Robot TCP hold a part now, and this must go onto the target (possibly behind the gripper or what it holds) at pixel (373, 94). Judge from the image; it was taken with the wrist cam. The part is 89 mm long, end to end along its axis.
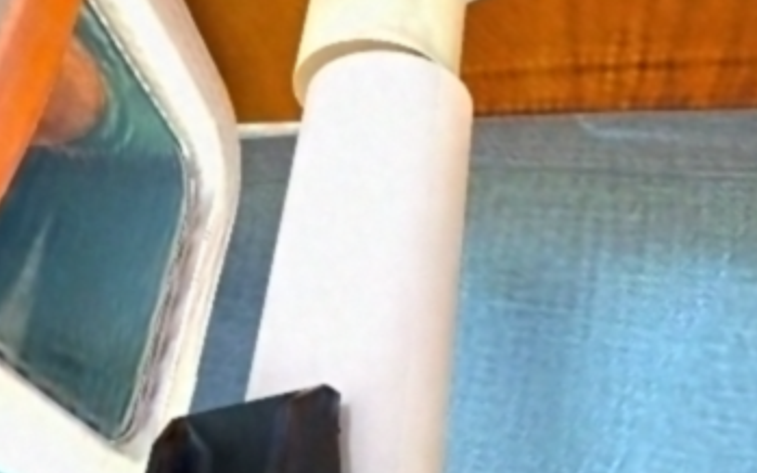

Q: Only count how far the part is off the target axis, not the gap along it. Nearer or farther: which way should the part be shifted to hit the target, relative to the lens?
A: Nearer
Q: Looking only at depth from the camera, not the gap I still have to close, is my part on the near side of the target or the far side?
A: It's on the far side.
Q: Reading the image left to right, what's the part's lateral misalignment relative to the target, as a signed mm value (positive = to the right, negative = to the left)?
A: +3.0 mm
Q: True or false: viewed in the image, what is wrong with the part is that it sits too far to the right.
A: True
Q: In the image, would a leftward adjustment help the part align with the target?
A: Yes
